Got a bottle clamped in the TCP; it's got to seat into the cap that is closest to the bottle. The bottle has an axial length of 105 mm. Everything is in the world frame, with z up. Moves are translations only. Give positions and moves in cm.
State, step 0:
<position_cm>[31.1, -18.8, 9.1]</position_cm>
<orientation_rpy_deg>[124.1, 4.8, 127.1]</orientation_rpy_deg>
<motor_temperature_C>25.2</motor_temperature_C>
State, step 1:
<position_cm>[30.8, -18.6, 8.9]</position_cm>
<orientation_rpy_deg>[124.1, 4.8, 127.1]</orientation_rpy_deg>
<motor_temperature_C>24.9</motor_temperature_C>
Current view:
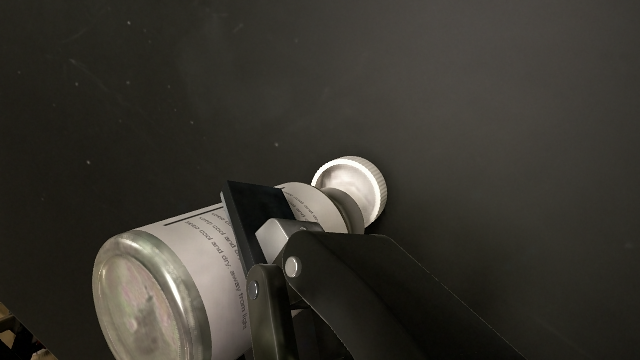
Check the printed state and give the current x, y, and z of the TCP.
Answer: [30.8, -18.6, 8.9]
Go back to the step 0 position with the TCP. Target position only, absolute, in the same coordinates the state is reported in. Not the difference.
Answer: [31.1, -18.8, 9.1]
